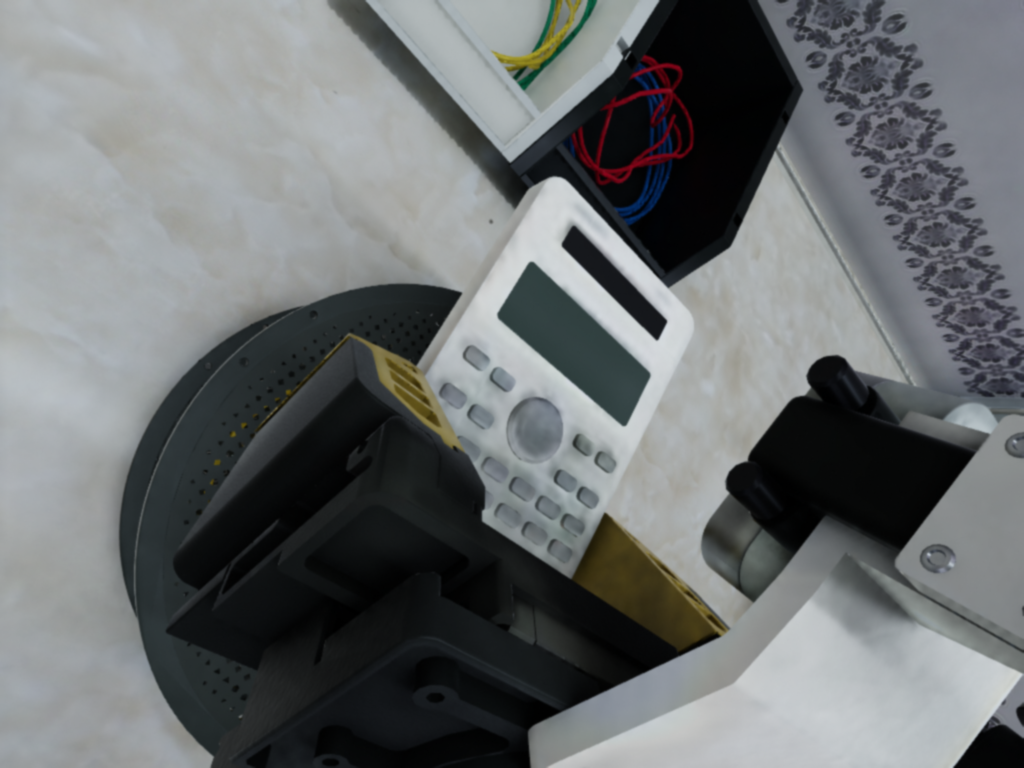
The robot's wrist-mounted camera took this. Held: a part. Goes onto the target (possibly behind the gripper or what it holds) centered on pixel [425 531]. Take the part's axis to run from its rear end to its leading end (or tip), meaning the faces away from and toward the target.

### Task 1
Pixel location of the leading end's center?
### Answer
x=501, y=450
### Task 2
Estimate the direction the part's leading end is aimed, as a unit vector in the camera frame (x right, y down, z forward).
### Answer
[-0.52, 0.02, 0.85]
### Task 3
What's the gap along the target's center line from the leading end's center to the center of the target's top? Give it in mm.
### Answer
62.4 mm
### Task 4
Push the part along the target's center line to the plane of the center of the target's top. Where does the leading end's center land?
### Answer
x=409, y=436
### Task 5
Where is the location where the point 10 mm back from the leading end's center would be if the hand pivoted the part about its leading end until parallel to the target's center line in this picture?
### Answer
x=520, y=453
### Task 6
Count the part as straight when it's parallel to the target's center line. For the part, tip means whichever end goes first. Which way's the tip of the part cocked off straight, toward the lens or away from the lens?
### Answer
Away
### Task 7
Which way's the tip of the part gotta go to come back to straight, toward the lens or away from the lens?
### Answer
Toward
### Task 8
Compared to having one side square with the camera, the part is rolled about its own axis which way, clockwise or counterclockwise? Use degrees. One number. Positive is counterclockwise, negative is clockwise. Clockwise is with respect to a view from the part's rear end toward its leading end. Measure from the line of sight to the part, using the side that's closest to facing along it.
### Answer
-25
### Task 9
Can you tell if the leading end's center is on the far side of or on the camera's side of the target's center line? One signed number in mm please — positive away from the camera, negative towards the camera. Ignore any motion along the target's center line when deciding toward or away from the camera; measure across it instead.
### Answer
-19.7
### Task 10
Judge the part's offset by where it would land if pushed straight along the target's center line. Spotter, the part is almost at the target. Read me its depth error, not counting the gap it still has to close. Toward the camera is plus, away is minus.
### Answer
+19.7 mm
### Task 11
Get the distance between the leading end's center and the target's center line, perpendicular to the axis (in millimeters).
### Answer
39.7 mm
